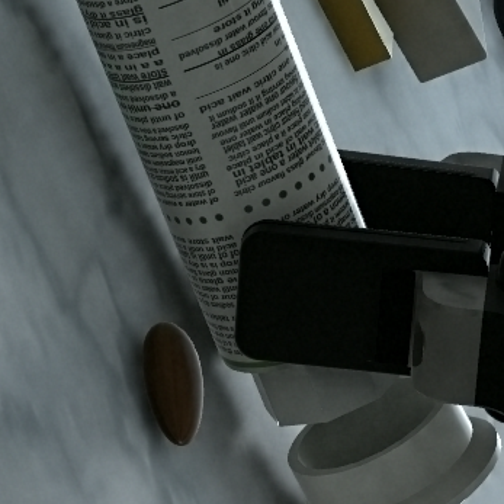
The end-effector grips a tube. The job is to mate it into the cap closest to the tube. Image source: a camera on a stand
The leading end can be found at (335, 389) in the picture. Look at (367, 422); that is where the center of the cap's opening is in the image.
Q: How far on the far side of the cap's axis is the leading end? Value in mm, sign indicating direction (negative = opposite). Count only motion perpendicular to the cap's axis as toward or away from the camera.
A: +1.0

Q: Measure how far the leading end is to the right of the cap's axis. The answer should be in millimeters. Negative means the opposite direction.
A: -2.0

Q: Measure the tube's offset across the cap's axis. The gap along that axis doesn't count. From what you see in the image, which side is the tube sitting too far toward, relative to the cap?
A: The left

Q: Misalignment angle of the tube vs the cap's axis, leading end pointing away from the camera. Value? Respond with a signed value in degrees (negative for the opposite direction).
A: 0

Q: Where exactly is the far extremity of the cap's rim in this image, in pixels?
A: (353, 395)

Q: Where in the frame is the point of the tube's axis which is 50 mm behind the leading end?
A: (225, 111)

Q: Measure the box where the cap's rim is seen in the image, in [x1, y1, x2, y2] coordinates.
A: [297, 376, 439, 469]

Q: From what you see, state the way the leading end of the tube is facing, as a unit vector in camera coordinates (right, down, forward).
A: [0.34, 0.86, 0.37]

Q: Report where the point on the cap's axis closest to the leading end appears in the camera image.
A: (347, 385)

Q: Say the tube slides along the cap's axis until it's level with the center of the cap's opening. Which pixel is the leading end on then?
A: (355, 426)

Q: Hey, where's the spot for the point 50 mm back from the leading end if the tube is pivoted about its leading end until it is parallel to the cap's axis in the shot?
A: (193, 126)
